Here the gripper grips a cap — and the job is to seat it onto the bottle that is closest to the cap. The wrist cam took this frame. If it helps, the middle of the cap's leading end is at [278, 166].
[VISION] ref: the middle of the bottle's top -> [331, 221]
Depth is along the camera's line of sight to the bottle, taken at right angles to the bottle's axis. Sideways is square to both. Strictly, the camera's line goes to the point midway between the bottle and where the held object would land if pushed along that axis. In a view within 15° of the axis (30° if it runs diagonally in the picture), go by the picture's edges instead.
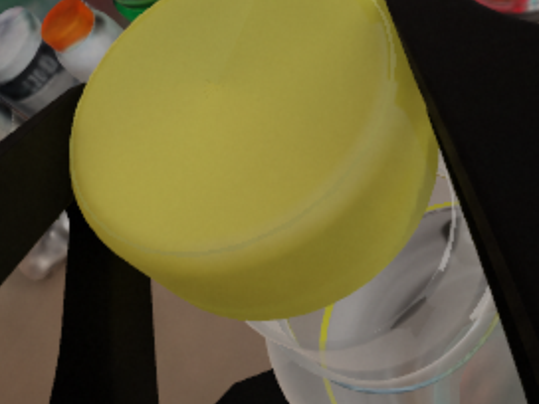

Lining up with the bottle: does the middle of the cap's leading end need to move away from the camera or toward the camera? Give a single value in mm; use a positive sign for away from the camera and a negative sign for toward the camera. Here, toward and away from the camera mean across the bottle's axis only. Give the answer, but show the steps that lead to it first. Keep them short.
Leading end at [278, 166], bottle at [331, 221]
Gap along the axis ≈ 12.2 mm
Pushed straight on, it lands at [316, 201]
Its miss has a component of 24.7 px away from the camera
Scale that way ≈ 6.02 px/mm
Offset = 24.7 / 6.02 = 4.1 mm
Answer: -4.1
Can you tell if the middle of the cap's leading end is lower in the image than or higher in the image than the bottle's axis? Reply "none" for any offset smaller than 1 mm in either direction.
none
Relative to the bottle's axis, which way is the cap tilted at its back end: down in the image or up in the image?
Up
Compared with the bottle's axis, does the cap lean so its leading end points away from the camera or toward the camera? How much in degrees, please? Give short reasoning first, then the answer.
If it were straight, the cap would be seen about 37° from end-on
It's seen about 37° from end-on
Its back end leans 37 - 37 = 0°
Answer: 0 deg
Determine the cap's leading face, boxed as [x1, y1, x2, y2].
[138, 38, 440, 323]
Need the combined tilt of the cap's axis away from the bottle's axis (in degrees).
6 deg
